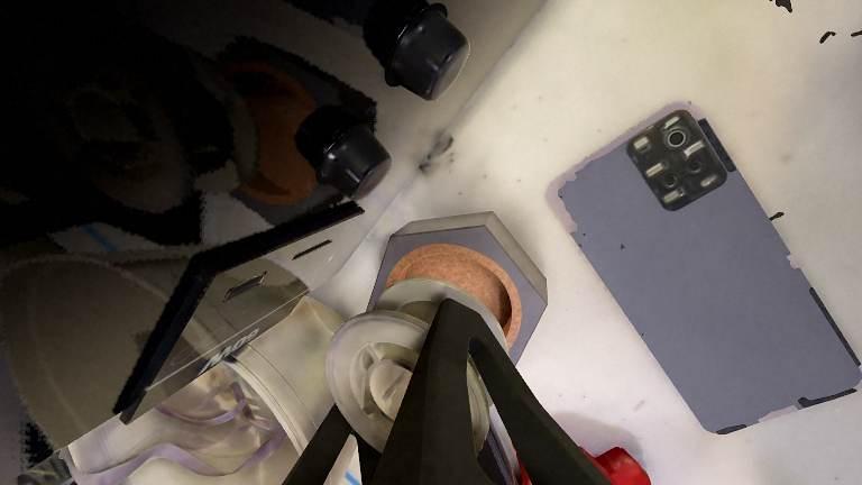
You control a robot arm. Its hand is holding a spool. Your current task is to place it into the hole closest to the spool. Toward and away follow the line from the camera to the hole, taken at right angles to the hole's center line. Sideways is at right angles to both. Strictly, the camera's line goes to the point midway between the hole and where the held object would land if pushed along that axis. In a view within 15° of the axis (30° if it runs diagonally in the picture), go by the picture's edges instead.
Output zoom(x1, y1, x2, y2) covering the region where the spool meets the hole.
zoom(340, 160, 600, 420)
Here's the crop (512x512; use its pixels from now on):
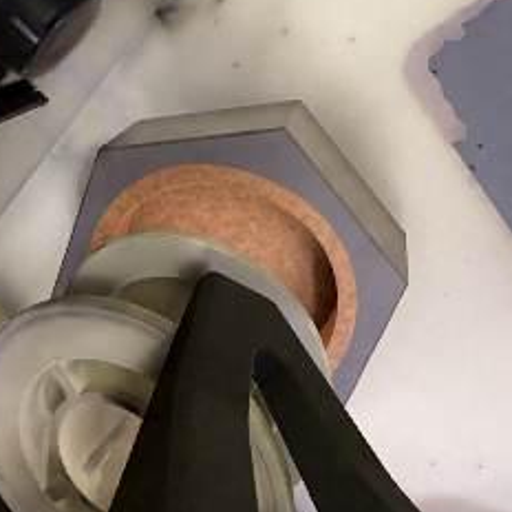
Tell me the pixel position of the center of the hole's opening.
(215, 294)
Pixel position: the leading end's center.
(187, 367)
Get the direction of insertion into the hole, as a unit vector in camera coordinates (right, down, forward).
[0.26, -0.27, 0.93]
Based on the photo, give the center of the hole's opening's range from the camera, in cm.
18.9 cm
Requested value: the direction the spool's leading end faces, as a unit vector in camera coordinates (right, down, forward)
[0.42, -0.25, 0.87]
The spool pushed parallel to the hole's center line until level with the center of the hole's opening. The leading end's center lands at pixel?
(225, 285)
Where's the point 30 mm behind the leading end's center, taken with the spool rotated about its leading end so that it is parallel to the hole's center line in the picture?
(140, 465)
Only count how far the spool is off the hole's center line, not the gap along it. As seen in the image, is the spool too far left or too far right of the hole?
Too far right
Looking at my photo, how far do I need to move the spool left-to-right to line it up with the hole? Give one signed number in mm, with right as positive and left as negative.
-1.3 mm
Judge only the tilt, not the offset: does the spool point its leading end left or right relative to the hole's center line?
right
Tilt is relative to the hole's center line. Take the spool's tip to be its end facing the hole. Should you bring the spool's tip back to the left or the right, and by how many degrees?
The left, 9°
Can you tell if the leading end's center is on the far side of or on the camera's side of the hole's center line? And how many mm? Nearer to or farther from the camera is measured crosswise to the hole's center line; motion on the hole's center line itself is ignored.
camera's side, 3.7 mm
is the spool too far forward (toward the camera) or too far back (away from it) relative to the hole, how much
too far forward, 3.7 mm
